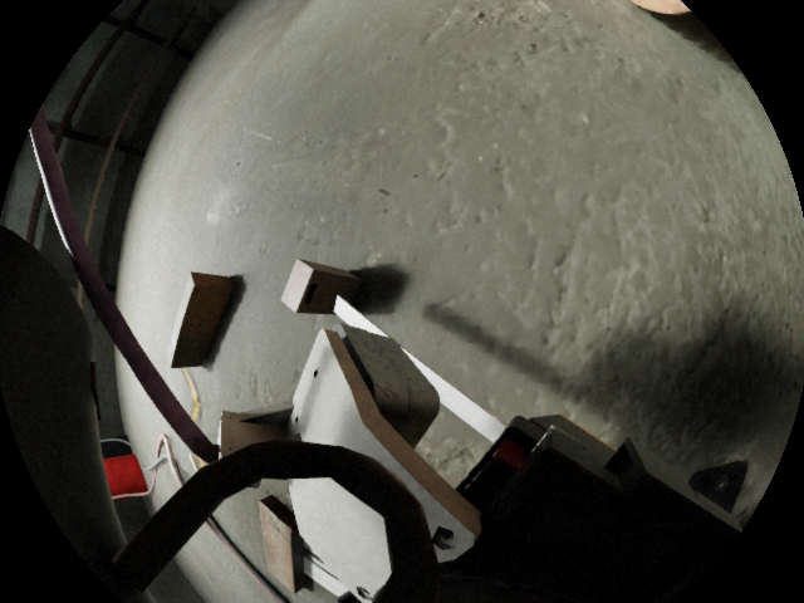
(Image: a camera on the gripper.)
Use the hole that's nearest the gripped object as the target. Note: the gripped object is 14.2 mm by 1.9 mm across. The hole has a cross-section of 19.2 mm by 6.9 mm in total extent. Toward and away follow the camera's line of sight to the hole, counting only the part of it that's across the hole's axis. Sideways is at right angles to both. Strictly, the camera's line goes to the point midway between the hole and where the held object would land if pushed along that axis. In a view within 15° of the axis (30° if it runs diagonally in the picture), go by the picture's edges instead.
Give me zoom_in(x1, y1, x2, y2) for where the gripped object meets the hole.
zoom_in(270, 230, 400, 360)
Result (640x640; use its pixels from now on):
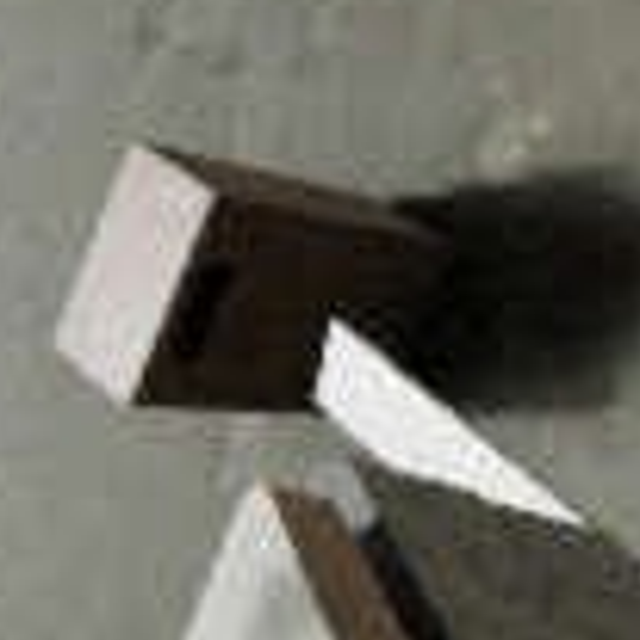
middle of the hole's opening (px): (198, 317)
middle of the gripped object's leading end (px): (328, 361)
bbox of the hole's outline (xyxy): [162, 262, 235, 370]
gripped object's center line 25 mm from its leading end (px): (431, 447)
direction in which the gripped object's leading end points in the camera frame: [-0.70, -0.48, 0.53]
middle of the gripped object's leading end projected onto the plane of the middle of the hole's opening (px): (215, 280)
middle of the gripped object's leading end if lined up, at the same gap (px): (309, 400)
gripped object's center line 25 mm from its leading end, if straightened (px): (446, 444)

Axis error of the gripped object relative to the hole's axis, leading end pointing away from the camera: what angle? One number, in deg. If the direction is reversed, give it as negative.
6

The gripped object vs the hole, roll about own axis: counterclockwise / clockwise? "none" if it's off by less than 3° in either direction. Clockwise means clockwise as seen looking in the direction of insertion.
counterclockwise

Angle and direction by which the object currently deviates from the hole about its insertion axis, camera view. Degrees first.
17° counterclockwise

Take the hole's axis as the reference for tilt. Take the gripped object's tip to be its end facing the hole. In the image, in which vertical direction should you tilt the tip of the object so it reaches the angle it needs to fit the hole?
Down

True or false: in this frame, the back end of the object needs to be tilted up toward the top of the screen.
True
